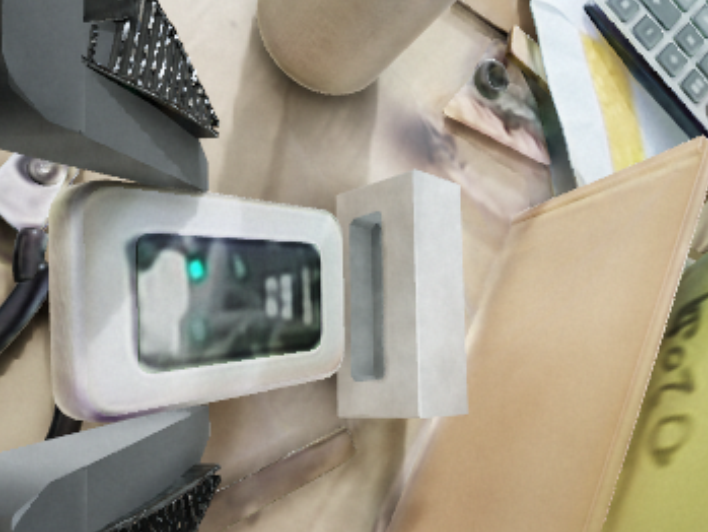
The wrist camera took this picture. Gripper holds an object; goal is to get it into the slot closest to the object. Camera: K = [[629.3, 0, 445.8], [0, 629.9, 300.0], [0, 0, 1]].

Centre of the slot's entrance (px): (366, 296)
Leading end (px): (331, 293)
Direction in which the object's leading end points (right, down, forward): [0.53, -0.03, 0.85]
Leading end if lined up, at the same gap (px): (345, 294)
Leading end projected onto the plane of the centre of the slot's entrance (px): (352, 296)

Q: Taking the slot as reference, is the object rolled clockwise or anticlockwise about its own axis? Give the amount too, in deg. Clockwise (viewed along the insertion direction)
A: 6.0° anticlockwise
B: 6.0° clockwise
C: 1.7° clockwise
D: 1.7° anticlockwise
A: B

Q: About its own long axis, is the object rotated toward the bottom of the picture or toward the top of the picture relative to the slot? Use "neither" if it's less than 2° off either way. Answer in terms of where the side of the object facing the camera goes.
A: Down

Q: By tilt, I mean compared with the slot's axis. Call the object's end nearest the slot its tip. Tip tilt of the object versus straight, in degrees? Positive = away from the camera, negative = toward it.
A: +8.9°

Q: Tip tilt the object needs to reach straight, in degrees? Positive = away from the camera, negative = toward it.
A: -8.9°

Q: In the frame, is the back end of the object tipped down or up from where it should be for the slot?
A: down

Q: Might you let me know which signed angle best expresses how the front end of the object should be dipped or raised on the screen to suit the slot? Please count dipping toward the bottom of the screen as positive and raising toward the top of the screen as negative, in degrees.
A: +5.4°

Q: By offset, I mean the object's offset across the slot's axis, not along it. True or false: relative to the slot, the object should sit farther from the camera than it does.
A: False

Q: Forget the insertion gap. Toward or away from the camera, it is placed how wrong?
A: Too far away from the camera
